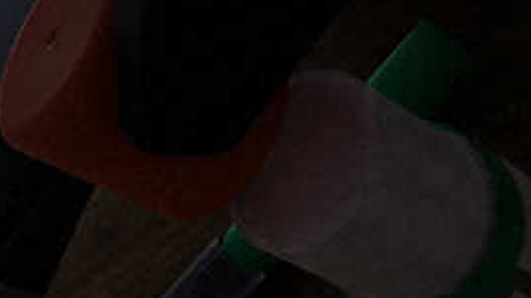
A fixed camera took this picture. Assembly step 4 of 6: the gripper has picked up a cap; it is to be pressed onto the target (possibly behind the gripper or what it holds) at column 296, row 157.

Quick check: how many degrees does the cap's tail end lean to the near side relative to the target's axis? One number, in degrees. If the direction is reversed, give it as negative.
-0.5
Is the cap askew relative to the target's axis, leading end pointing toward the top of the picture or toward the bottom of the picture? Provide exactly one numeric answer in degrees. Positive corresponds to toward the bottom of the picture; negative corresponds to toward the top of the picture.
-0.4
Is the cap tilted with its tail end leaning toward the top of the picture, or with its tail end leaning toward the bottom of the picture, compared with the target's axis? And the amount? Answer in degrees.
down, 0.4°
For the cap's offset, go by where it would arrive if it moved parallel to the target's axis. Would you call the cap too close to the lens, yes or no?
No
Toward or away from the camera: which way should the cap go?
Toward the camera
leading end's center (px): (209, 119)
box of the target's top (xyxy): [226, 68, 381, 253]
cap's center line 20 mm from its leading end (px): (75, 49)
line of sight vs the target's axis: 47.6°
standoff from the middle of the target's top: 7.9 mm
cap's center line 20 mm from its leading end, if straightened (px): (76, 48)
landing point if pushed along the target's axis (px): (255, 144)
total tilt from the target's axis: 0.6°
